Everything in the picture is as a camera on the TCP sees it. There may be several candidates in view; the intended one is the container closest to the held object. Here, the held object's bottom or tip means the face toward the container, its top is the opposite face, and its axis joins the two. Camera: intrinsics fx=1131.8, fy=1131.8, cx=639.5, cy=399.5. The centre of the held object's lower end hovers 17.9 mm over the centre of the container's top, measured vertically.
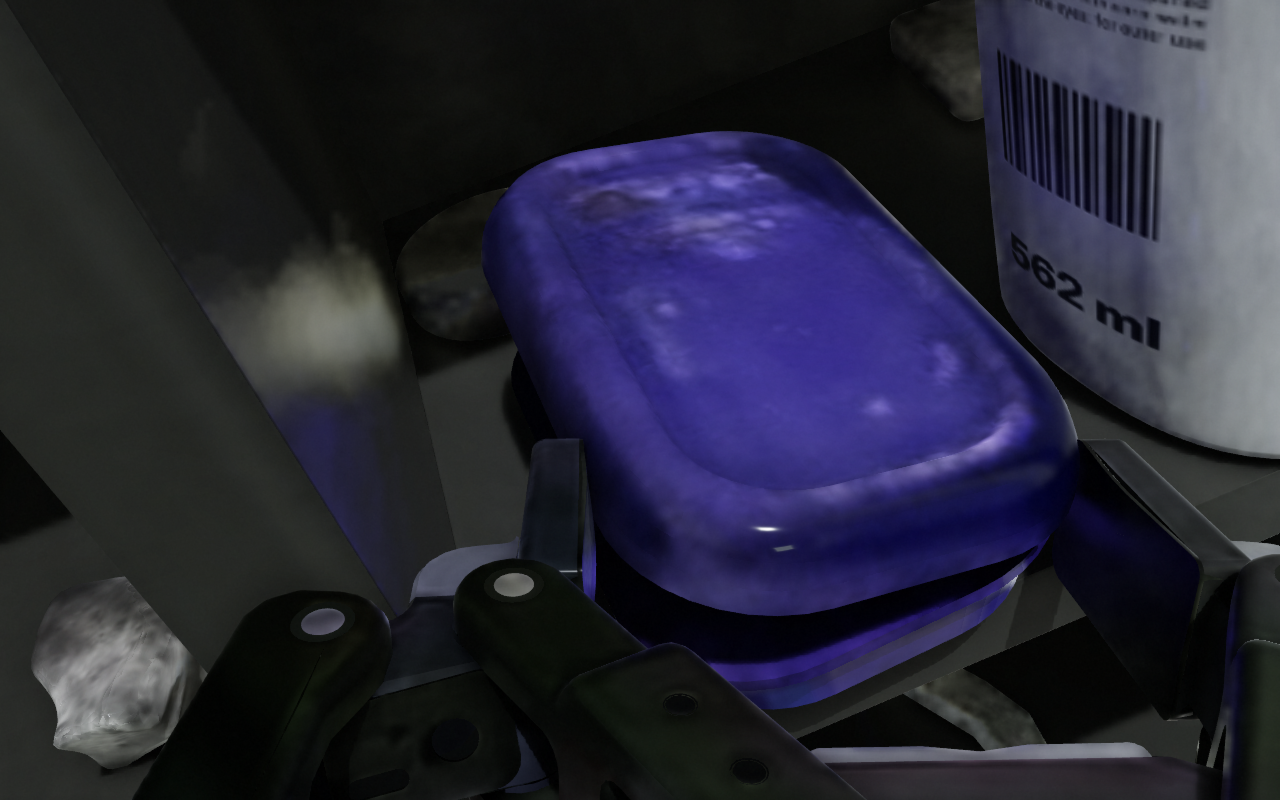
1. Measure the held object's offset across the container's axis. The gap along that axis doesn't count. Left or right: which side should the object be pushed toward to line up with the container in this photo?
left
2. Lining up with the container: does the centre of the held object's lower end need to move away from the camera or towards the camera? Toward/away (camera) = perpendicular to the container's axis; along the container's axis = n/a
away
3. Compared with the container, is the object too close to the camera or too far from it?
Too close
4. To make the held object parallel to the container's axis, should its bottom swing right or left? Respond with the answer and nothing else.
right
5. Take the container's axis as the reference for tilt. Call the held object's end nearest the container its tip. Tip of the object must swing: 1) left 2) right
2
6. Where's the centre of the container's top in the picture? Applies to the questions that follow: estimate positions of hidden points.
(745, 407)
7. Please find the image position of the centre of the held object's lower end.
(746, 339)
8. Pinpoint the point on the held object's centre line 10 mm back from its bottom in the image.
(752, 288)
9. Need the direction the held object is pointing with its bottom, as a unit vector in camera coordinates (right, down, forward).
[-0.02, 0.76, 0.65]
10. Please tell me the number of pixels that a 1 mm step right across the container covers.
5.7
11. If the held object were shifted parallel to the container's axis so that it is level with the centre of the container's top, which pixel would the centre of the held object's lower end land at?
(766, 418)
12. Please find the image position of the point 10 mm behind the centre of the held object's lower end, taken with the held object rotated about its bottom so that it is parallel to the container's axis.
(734, 290)
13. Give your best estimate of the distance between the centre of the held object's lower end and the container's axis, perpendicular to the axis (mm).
5.1
